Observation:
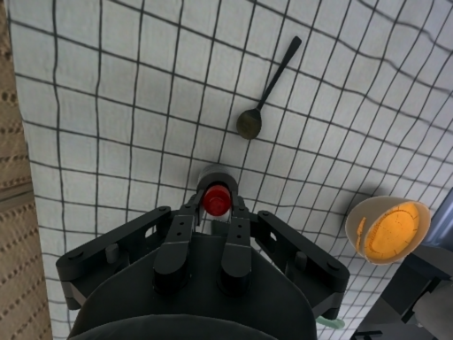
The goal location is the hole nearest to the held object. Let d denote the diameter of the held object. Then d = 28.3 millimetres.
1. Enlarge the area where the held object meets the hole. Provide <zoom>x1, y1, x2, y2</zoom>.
<zoom>160, 150, 260, 250</zoom>
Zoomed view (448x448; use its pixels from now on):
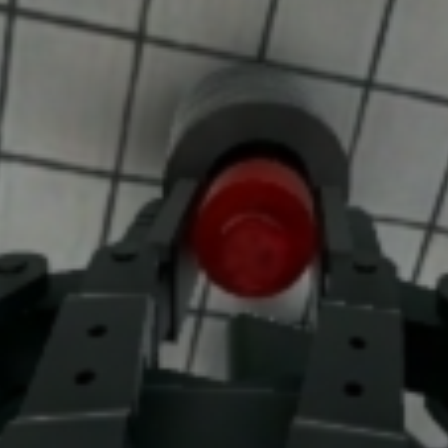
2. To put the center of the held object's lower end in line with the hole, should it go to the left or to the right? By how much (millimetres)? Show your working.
Leading end at [259, 212], hole at [258, 190]
Gap along the axis ≈ 7.6 mm
Pushed straight in, it lands at [257, 199]
Its miss has a component of 2.7 px to the left
Scale that way ≈ 3.71 px/mm
Offset = 2.7 / 3.71 = 0.7 mm
=> right, 0.7 mm
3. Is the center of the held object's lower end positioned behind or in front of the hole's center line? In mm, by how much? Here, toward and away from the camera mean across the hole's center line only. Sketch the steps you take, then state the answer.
Leading end at [259, 212], hole at [258, 190]
Gap along the axis ≈ 7.6 mm
Pushed straight in, it lands at [257, 199]
Its miss has a component of 8.8 px away from the viewer
Scale that way ≈ 3.37 px/mm
Offset = 8.8 / 3.37 = 2.6 mm
=> behind, 2.6 mm
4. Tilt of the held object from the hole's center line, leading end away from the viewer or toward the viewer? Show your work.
Leading end at [259, 212]
30 mm back along its center line: [250, 254]
If it were straight, that would be at [270, 278]
The difference has a component of 24.5 px toward the viewer
At about 4.16 px/mm, that's 24.5 / 4.16 = 5.9 mm
Its rear end leans asin(5.9 / 30) = 11° that way, so its leading end points away from the viewer
=> away
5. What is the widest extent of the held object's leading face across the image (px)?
110 px
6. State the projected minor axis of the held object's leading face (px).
106 px
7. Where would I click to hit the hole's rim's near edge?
[250, 140]
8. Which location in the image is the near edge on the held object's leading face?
[251, 159]
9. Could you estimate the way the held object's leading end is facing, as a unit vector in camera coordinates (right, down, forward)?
[0.00, -0.09, 1.00]
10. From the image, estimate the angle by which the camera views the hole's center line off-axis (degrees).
25°
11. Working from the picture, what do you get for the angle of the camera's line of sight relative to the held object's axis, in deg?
17°
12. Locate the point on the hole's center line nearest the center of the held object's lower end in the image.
[260, 203]
